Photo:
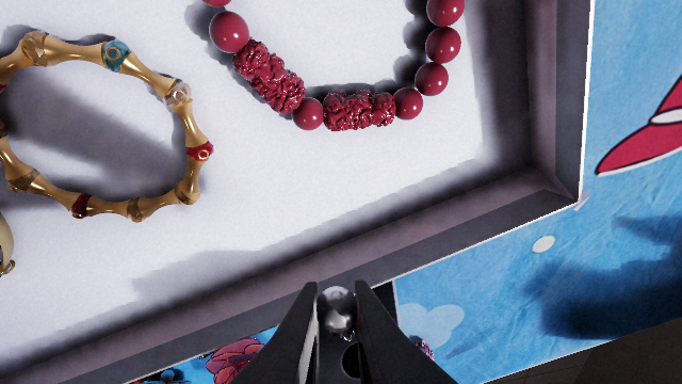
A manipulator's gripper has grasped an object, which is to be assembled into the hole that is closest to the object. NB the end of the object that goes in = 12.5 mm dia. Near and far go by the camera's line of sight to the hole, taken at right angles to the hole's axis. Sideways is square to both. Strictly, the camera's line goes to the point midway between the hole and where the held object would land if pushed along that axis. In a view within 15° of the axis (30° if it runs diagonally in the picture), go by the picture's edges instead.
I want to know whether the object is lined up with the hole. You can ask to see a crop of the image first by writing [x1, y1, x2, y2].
[280, 234, 430, 384]
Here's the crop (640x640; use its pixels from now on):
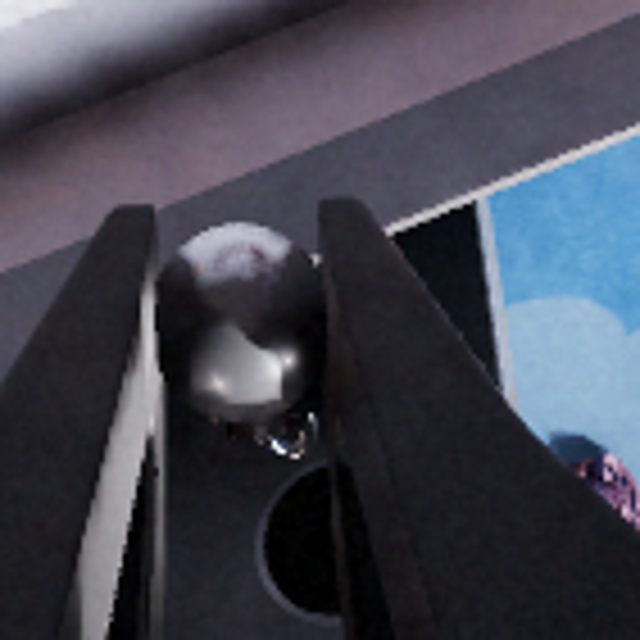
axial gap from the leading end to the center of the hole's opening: 28.8 mm
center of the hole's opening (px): (338, 536)
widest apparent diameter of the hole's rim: 158 px
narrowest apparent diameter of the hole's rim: 144 px
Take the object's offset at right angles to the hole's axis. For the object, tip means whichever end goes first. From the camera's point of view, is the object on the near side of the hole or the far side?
The near side.
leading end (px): (296, 456)
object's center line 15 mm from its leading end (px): (245, 331)
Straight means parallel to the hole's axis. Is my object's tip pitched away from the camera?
No.
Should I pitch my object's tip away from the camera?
Yes.
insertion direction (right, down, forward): [0.25, 0.79, 0.56]
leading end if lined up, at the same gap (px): (260, 356)
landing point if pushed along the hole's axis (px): (374, 634)
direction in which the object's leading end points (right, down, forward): [0.26, 0.82, 0.51]
